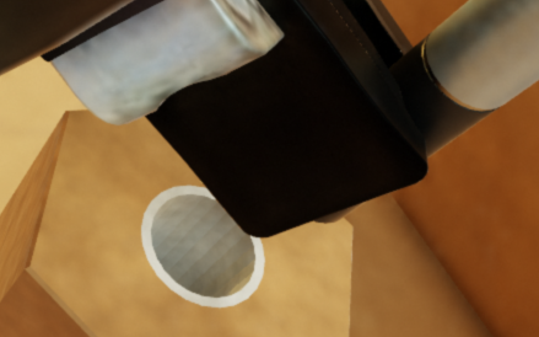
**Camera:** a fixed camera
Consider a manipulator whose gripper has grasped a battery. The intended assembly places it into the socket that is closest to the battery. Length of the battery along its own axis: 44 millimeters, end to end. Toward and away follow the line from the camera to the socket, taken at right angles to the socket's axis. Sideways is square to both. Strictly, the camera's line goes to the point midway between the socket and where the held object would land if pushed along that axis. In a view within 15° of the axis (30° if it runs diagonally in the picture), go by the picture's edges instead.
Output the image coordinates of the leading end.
(313, 187)

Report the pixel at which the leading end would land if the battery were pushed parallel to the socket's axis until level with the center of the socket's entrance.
(241, 252)

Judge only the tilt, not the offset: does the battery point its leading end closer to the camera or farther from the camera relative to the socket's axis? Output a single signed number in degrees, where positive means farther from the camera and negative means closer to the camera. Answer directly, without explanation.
0

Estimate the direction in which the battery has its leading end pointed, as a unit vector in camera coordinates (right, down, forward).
[-0.36, 0.46, 0.82]

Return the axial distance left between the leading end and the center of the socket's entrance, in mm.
17.7 mm

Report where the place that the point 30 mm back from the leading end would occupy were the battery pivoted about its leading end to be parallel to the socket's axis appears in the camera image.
(482, 34)

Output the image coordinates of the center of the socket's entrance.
(203, 244)

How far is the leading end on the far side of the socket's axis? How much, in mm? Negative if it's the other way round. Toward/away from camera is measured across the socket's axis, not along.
3.9

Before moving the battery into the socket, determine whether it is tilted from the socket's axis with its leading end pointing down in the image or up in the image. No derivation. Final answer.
Up

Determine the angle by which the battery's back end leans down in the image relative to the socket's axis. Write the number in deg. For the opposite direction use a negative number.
3
